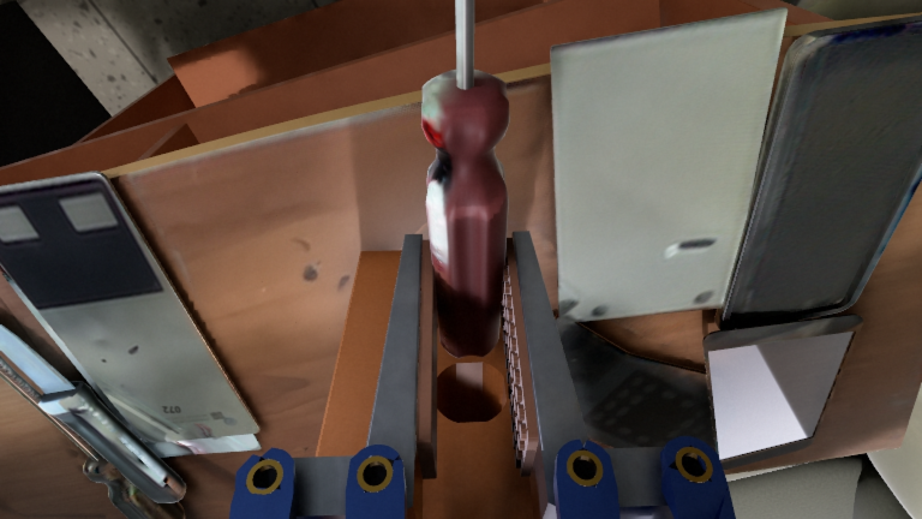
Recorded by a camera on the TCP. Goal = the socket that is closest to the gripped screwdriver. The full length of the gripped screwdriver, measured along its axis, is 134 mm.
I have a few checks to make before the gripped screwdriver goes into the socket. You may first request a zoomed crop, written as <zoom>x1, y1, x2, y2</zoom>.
<zoom>230, 60, 660, 490</zoom>
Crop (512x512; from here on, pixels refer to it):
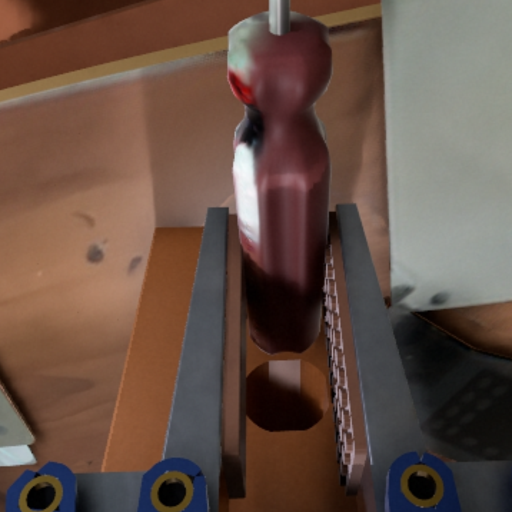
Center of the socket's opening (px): (286, 393)
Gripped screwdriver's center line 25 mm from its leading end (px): (284, 264)
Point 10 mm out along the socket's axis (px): (286, 366)
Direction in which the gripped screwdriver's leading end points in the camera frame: [0.02, 0.66, 0.75]
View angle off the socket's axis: 39 degrees
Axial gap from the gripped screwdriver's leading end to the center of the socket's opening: 11.4 mm
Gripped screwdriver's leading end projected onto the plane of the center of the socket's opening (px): (284, 356)

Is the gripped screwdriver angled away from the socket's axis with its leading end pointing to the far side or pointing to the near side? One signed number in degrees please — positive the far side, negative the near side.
12

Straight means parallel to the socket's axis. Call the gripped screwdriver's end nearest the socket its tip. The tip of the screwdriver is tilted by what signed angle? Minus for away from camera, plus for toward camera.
-12°

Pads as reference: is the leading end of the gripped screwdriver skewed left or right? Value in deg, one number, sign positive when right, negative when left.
0

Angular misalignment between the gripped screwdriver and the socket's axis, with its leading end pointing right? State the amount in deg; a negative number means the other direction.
1

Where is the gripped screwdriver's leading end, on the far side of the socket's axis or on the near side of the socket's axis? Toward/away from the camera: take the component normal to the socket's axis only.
Far side

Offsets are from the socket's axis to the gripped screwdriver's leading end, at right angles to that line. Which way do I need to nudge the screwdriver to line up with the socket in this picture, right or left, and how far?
Right, 0.6 mm

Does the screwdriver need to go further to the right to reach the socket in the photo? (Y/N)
Y
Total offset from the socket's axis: 12.2 mm
